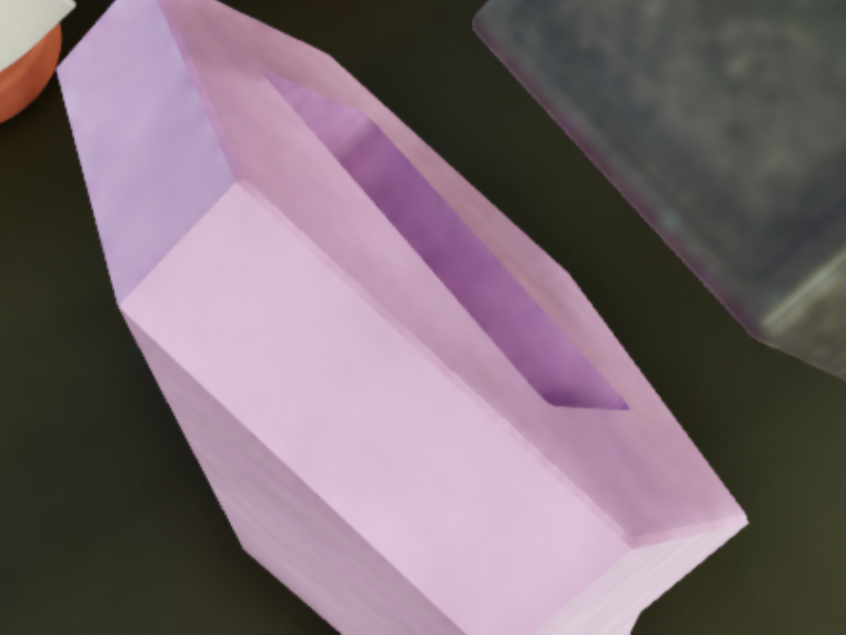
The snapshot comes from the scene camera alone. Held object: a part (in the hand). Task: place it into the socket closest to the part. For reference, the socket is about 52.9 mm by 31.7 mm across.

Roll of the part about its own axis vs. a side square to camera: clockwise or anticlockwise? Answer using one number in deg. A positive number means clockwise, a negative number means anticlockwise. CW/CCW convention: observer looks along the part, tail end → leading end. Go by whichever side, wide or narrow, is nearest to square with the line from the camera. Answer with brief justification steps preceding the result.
Across its leading end, its midline runs from (525, 63) to (817, 377)
Square to the camera, that would run from (486, 47) to (842, 374)
So it's rolled about 29° clockwise
Answer: 29

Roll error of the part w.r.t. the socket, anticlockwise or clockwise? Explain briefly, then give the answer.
Across its leading end, its midline runs from (525, 63) to (817, 377)
Matched to the socket, that would run from (503, 52) to (835, 382)
So it's rolled about 13° clockwise
Answer: clockwise

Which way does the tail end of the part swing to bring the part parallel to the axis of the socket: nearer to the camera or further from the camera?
further

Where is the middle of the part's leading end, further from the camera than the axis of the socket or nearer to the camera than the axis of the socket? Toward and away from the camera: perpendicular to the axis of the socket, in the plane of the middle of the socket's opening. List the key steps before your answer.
Leading end at (655, 202), socket at (443, 237)
Gap along the axis ≈ 21.3 mm
Pushed straight in, it lands at (514, 333)
Its miss has a component of 18.3 px nearer to the camera
Scale that way ≈ 1.78 px/mm
Offset = 18.3 / 1.78 = 10.3 mm
Answer: nearer

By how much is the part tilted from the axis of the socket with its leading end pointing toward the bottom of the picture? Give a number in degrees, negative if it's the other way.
1

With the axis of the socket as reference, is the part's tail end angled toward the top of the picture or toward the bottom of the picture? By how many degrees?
1° up

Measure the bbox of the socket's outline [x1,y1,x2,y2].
[256, 66, 633, 410]
